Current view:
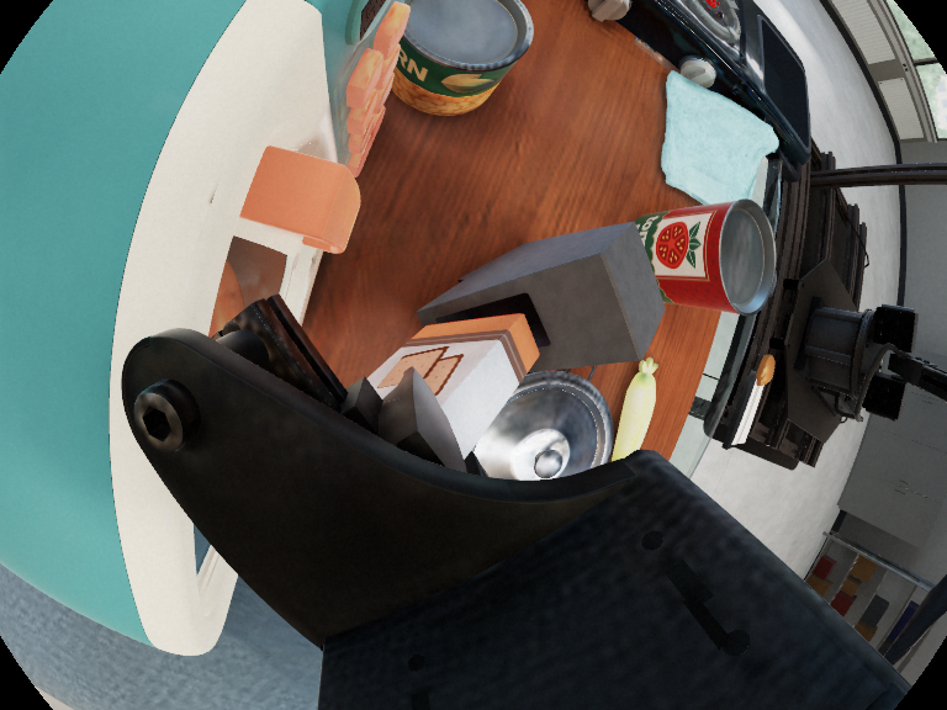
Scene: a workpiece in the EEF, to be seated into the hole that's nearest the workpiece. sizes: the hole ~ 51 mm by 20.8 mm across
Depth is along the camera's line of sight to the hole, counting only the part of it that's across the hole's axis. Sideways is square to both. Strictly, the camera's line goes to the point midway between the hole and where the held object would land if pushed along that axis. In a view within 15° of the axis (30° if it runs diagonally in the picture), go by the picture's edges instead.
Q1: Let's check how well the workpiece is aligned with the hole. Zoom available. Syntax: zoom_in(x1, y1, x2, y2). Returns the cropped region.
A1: zoom_in(410, 220, 630, 440)
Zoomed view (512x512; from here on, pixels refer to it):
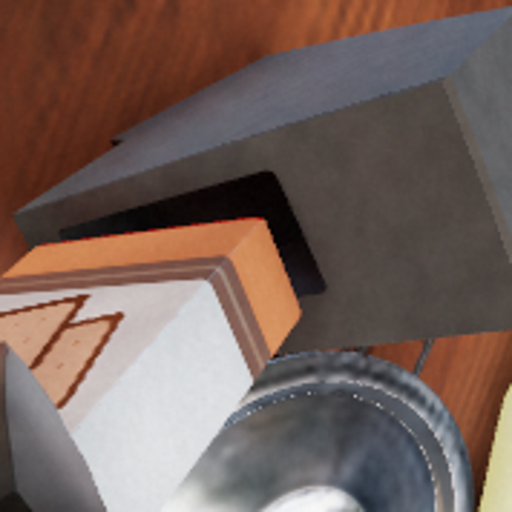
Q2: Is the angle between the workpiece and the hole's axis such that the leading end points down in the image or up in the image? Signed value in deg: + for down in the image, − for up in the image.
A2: -5
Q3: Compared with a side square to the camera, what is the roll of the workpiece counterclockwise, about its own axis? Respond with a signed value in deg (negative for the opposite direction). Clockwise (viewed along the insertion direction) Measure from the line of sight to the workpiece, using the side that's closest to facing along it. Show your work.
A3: Across its leading end, its midline runs from (139,228) to (181,319)
Square to the camera, that would run from (121,237) to (200,311)
So it's rolled about 31° clockwise
Final answer: -31
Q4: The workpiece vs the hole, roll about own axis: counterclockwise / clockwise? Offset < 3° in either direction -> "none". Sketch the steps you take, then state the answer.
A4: Across its leading end, its midline runs from (139,228) to (181,319)
Matched to the hole, that would run from (134,229) to (186,318)
So it's rolled about 7° clockwise
Final answer: clockwise
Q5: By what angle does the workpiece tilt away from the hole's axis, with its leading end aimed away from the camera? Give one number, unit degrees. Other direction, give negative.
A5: 1
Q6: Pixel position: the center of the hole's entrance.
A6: (179,257)
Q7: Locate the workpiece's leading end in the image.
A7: (161,274)
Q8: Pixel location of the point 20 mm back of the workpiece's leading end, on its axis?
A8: (92,347)
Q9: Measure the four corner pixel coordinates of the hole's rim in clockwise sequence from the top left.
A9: (56,230), (273,168), (329,292), (108,325)
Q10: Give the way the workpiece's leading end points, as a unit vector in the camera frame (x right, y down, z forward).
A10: [0.52, -0.57, 0.64]
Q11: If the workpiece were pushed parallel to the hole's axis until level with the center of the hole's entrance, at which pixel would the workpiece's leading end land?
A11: (177,260)
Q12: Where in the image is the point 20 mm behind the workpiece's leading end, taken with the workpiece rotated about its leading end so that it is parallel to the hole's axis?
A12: (83,341)
